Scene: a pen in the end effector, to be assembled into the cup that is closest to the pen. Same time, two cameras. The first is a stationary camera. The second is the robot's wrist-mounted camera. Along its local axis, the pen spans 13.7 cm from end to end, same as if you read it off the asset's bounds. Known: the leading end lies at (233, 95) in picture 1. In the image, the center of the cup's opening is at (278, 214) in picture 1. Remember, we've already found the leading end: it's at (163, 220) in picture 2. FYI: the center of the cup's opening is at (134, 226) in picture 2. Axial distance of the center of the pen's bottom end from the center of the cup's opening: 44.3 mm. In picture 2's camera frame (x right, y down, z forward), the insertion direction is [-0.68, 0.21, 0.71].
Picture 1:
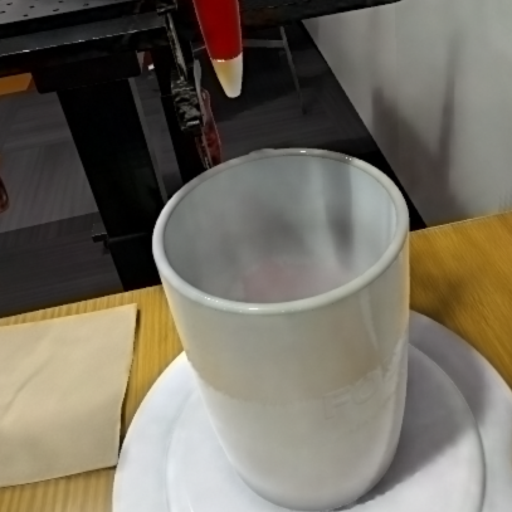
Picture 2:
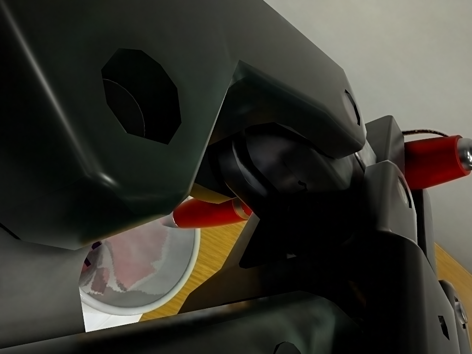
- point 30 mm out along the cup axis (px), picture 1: (267, 141)
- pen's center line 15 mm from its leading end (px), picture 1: (225, 52)
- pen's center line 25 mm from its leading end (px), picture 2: (198, 212)
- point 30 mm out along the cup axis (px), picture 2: (166, 218)
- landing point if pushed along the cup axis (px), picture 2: (114, 232)
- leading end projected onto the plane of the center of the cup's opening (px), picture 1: (253, 204)
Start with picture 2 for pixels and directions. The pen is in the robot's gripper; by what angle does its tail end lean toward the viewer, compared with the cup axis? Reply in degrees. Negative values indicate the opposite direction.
0
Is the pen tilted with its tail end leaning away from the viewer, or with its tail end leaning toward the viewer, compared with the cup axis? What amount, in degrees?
0°
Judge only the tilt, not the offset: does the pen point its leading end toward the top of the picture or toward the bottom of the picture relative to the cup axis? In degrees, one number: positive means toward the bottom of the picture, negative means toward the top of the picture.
-1
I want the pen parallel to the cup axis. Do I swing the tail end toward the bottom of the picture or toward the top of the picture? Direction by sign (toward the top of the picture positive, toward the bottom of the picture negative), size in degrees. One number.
1
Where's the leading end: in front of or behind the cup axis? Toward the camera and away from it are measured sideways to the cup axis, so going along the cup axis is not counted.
in front
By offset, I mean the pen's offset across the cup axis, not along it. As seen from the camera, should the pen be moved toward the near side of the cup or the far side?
far
